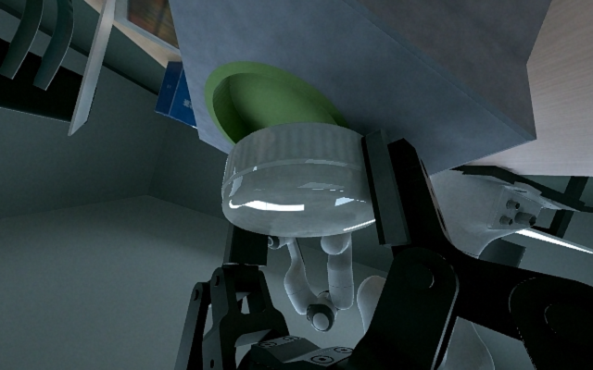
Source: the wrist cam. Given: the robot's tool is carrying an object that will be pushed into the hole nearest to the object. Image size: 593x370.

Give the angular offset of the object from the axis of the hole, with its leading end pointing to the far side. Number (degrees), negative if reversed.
8

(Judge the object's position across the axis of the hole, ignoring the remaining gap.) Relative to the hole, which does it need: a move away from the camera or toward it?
away

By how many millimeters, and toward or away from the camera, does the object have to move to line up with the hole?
6.5 mm away from the camera.

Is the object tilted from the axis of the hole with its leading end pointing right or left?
left

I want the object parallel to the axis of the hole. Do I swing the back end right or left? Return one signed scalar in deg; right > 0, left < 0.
-21
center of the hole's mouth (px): (277, 140)
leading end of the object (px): (302, 173)
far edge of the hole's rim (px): (268, 167)
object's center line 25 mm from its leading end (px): (303, 224)
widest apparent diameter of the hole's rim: 149 px
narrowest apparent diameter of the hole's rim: 83 px
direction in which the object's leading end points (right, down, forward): [-0.01, -0.89, 0.45]
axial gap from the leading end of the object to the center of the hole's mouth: 14.6 mm
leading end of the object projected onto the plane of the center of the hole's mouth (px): (312, 150)
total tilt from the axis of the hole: 22°
